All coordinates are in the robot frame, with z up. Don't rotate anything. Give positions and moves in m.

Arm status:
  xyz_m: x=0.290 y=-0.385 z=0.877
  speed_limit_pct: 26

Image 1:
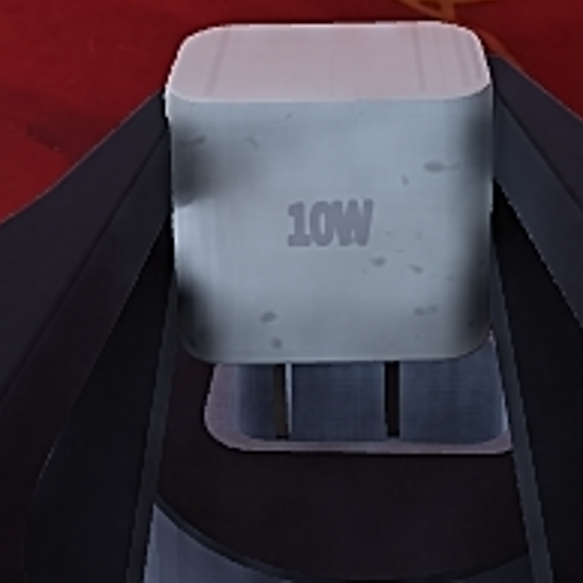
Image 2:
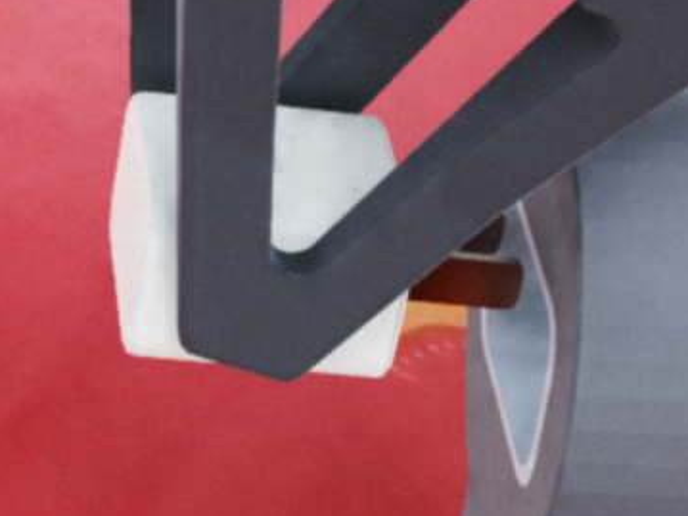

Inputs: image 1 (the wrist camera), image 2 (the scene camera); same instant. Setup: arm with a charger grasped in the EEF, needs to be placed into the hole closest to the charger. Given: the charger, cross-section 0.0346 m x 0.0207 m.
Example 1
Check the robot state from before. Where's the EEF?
x=0.290 y=-0.385 z=0.877
